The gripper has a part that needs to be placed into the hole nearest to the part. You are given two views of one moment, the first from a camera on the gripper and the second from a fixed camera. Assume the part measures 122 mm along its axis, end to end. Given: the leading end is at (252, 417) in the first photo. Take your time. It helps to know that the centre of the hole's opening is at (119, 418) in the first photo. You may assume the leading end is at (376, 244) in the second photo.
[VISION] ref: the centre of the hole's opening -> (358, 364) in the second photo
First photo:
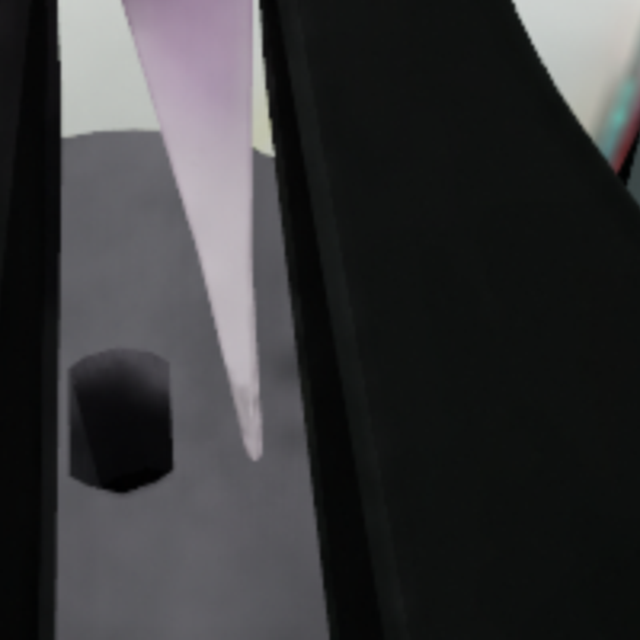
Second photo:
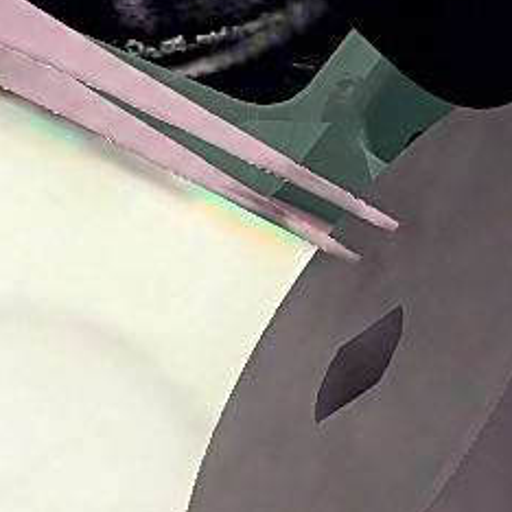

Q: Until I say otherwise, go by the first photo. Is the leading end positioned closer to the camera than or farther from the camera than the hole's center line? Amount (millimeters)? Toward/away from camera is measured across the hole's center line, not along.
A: 2.7 mm closer

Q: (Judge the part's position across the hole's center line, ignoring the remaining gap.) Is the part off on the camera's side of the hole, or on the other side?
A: the camera's side

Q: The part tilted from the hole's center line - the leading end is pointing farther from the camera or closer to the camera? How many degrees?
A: 4° closer

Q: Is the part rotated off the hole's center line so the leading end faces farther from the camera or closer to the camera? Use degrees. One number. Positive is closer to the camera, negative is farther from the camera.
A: +4
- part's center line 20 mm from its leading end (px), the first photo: (226, 241)
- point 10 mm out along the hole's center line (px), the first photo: (102, 345)
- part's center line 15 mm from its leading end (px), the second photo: (190, 141)
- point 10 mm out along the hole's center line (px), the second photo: (238, 293)
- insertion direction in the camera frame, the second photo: [0.85, 0.46, 0.24]
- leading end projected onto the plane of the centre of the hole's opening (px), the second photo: (398, 258)
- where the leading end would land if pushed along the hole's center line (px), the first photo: (254, 431)

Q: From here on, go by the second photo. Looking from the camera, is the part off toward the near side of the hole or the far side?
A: Far side

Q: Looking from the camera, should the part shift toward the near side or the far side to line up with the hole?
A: Near side
